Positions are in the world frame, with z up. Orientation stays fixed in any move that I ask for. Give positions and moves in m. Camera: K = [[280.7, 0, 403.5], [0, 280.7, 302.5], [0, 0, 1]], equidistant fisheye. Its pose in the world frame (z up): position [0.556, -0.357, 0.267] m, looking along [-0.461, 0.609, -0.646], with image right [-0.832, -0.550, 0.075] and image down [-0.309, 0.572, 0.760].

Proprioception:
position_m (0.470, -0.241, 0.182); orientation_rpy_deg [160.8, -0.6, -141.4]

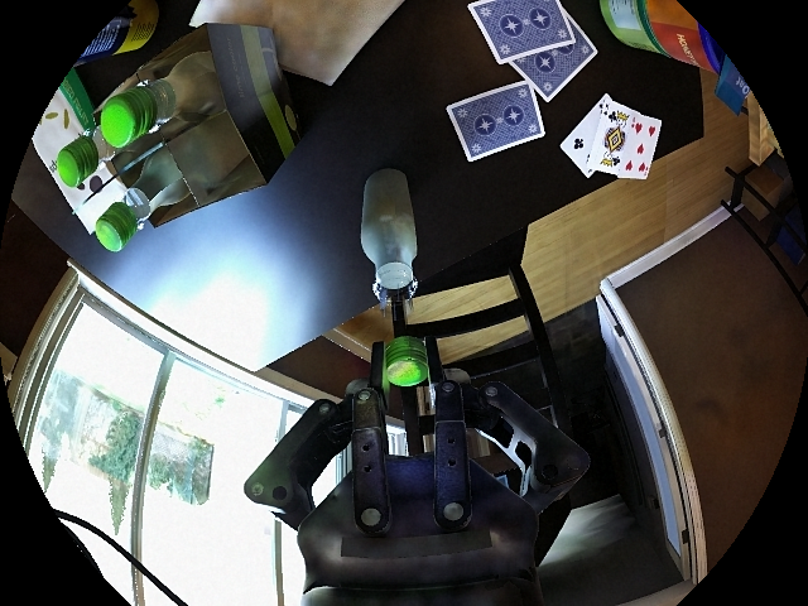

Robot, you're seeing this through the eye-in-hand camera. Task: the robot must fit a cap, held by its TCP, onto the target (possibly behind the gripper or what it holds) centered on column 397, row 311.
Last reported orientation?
[160.8, -0.6, -141.4]
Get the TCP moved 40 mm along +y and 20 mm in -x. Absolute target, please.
(0.450, -0.201, 0.182)
